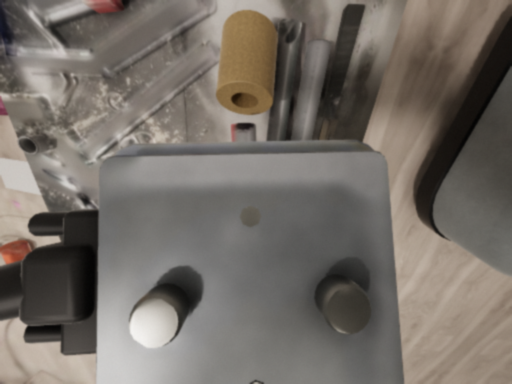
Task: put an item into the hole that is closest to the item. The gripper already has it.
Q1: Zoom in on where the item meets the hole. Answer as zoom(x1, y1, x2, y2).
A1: zoom(180, 70, 280, 170)
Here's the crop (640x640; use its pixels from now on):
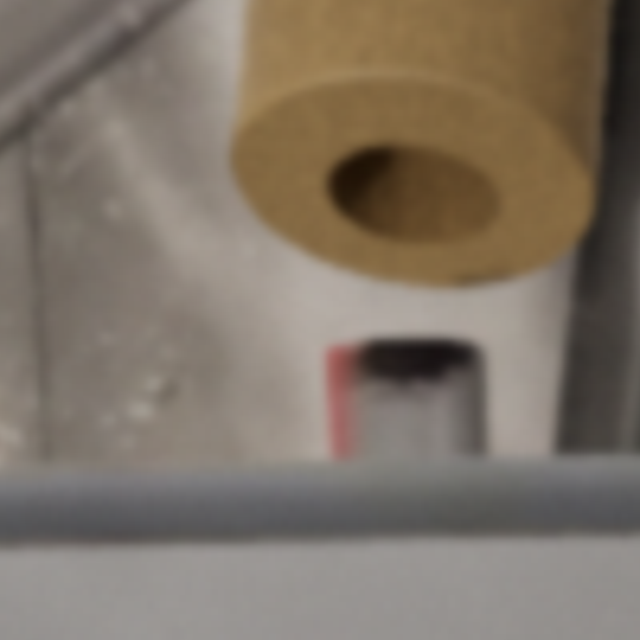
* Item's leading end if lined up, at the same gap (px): (401, 347)
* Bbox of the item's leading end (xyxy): [323, 337, 486, 367]
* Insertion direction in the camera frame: [0.08, -0.99, 0.07]
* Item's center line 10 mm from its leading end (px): (408, 431)
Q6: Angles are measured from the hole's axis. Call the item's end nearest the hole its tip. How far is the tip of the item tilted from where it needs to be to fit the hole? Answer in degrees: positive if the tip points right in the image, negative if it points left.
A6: -8°
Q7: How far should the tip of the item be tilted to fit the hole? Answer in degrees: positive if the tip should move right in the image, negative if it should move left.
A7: +8°
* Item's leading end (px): (405, 353)
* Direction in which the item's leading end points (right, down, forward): [-0.04, -0.98, -0.18]
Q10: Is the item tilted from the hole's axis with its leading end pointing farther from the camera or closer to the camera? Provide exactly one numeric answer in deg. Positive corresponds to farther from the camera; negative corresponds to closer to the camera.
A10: -14
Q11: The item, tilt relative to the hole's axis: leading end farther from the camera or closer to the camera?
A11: Closer
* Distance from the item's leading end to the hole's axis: 1.8 mm
